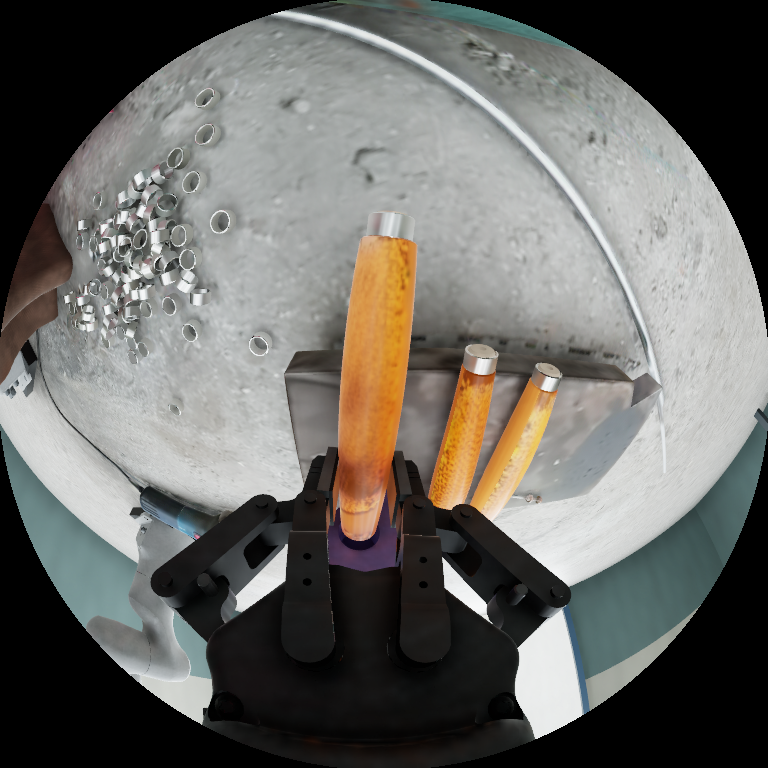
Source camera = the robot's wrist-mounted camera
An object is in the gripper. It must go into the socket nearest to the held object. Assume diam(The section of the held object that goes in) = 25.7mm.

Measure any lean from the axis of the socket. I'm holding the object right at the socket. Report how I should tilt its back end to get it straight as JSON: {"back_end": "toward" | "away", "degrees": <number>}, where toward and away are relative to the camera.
{"back_end": "toward", "degrees": 10}
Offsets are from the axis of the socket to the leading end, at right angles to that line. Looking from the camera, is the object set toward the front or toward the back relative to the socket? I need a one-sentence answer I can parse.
It is set toward the back.
